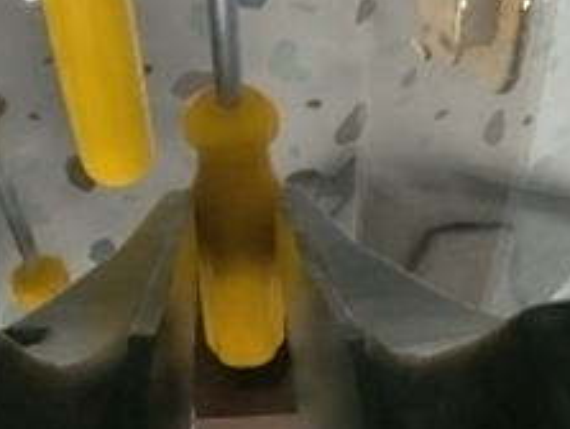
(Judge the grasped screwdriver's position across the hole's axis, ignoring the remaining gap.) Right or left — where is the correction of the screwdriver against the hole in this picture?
Right
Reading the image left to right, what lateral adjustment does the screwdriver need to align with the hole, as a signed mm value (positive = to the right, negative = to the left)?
+1.8 mm
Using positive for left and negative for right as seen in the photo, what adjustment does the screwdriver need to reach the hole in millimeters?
-1.8 mm
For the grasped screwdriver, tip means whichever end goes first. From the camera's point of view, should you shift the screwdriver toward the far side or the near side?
The near side
